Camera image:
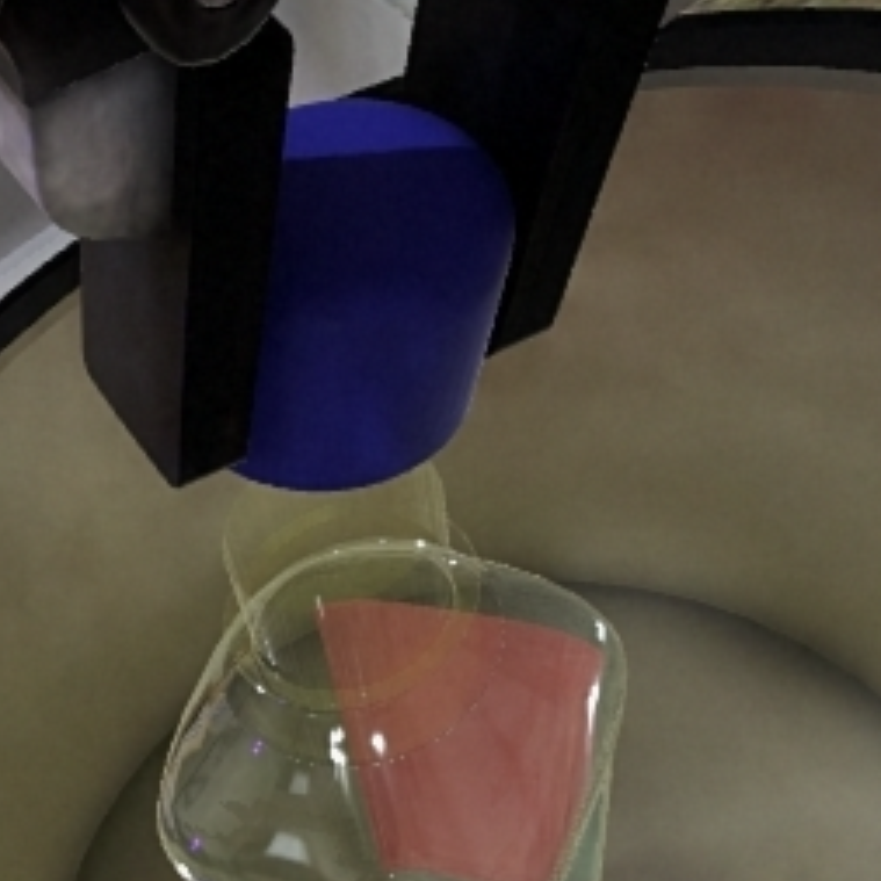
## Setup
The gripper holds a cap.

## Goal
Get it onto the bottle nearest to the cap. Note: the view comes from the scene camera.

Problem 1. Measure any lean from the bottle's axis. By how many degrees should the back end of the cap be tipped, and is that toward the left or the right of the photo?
16°, toward the left.

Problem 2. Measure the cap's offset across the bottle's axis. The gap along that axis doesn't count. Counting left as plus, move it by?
2.0 mm

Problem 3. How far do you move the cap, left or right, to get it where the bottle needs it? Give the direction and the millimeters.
2.0 mm left

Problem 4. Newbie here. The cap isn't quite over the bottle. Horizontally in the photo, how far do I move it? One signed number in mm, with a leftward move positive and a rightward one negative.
+2.0 mm

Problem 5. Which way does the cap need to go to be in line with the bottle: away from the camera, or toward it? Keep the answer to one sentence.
It needs to go toward the camera.

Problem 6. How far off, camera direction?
3.8 mm too far from the camera.

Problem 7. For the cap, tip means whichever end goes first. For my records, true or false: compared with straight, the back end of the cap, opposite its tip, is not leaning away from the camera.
True

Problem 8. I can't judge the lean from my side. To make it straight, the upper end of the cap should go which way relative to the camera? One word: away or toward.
away

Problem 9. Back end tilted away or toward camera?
toward
